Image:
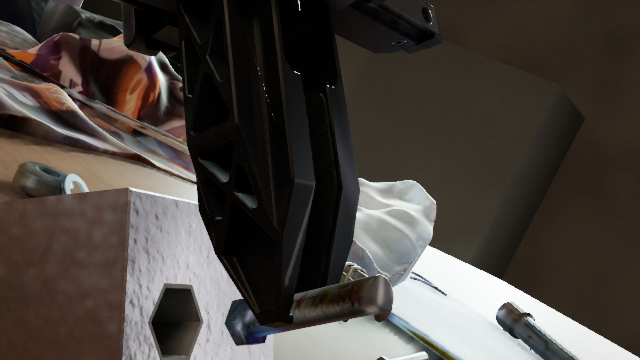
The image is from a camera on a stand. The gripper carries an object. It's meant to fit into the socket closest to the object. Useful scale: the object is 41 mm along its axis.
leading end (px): (242, 323)
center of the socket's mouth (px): (177, 322)
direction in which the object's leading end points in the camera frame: [-0.75, 0.27, 0.61]
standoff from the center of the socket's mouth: 12.4 mm
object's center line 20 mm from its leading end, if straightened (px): (317, 324)
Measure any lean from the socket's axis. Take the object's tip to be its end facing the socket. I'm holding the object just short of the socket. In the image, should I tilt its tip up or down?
Up
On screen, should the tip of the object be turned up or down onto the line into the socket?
up
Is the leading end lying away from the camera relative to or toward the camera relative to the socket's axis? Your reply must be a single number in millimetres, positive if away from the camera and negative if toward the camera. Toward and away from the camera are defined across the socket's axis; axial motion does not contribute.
8.3
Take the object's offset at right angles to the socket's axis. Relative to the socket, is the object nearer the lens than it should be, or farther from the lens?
Farther
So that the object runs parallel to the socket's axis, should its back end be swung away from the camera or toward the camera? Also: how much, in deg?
away, 11°
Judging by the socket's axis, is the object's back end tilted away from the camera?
no
